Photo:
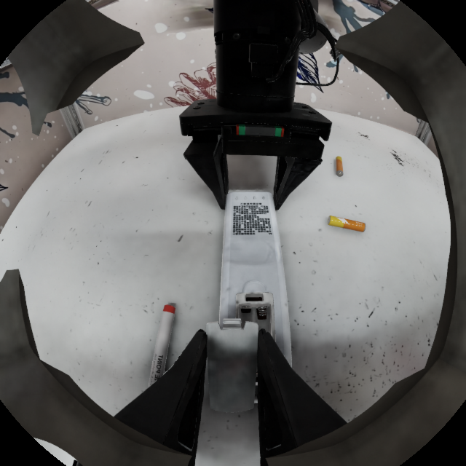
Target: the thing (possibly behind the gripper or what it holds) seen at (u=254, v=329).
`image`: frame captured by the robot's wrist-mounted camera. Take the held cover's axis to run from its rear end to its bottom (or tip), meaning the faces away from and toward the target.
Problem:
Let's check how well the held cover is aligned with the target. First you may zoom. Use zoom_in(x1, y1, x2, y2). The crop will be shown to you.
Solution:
zoom_in(120, 176, 410, 466)
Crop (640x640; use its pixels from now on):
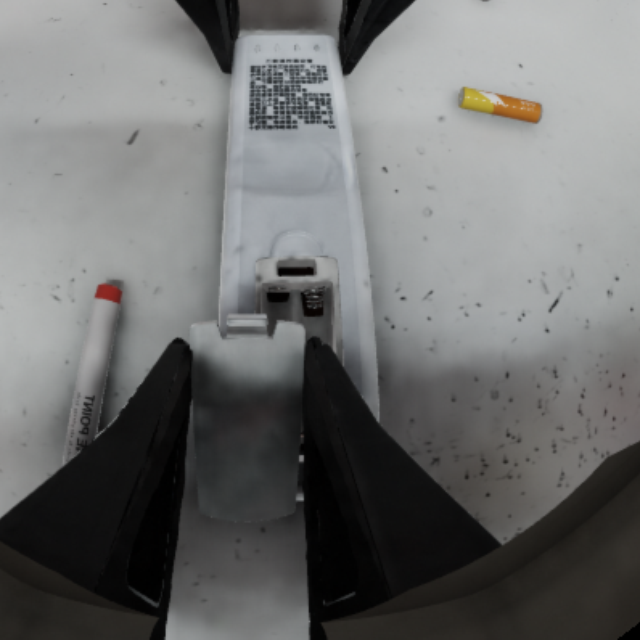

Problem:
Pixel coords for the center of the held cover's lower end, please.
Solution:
[246, 316]

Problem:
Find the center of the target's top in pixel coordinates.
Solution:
[296, 337]

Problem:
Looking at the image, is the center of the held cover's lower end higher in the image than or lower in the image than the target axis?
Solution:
Higher

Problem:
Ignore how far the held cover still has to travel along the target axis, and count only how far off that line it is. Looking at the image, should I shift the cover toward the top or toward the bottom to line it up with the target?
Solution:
Shift it toward the bottom of the image.

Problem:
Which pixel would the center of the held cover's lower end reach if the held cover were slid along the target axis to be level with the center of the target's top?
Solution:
[249, 332]

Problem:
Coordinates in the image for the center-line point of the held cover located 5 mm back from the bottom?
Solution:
[247, 324]

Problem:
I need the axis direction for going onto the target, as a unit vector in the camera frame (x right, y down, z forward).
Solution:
[0.02, 0.59, 0.81]

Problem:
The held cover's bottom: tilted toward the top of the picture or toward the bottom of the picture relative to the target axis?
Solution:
Up

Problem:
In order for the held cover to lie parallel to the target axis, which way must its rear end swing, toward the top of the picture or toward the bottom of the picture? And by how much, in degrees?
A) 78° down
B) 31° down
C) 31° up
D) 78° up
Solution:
C
